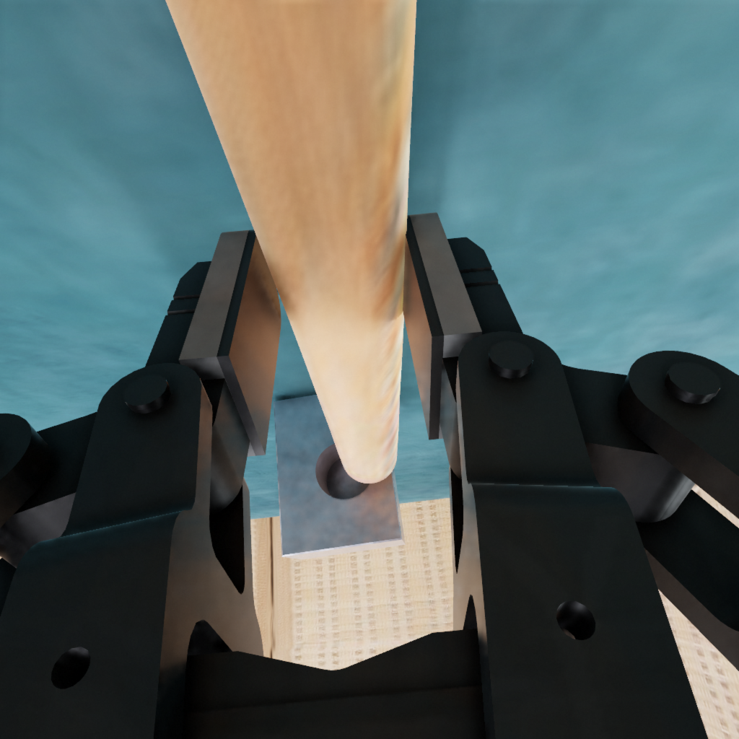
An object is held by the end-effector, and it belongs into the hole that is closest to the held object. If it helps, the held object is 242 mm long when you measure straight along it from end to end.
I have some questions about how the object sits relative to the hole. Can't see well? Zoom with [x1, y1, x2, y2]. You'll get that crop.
[280, 350, 450, 520]
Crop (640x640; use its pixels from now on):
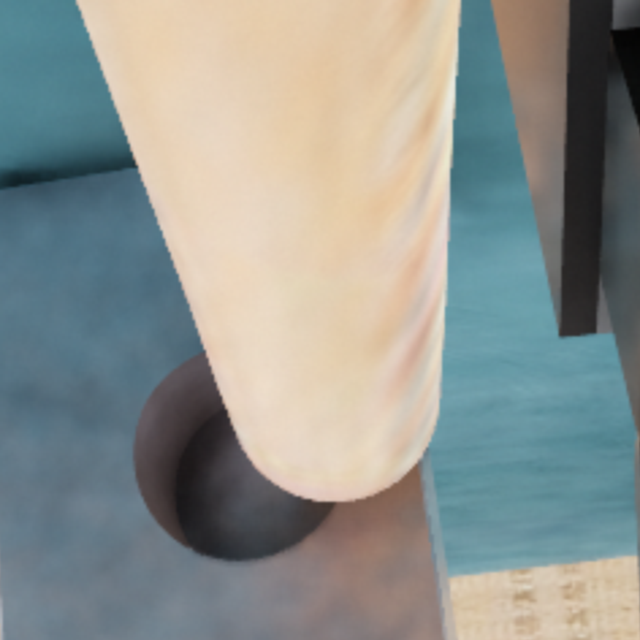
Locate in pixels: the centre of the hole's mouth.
(242, 447)
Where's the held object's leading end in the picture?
(335, 399)
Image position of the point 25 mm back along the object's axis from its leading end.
(326, 344)
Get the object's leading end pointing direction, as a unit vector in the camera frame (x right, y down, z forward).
[0.04, 0.41, 0.91]
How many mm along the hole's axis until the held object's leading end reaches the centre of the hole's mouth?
Can't tell exactly from nearly end-on: roughly 0 to 6 mm. A side view would settle it.
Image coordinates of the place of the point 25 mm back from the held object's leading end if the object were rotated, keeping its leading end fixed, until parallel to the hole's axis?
(312, 350)
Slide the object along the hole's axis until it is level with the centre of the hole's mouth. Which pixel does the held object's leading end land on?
(337, 403)
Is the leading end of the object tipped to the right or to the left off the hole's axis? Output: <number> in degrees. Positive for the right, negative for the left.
-4
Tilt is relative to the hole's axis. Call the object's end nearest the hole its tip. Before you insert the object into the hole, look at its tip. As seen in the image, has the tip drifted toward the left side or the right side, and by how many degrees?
The left side, 4 degrees
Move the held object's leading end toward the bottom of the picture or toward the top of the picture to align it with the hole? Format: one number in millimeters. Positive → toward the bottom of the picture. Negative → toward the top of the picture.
5.3
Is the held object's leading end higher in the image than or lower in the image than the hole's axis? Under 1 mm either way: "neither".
Higher
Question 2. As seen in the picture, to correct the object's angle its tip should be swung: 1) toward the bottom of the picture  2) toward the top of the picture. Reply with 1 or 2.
2
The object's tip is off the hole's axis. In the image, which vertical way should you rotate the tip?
Up
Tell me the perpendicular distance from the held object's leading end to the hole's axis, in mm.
13.2
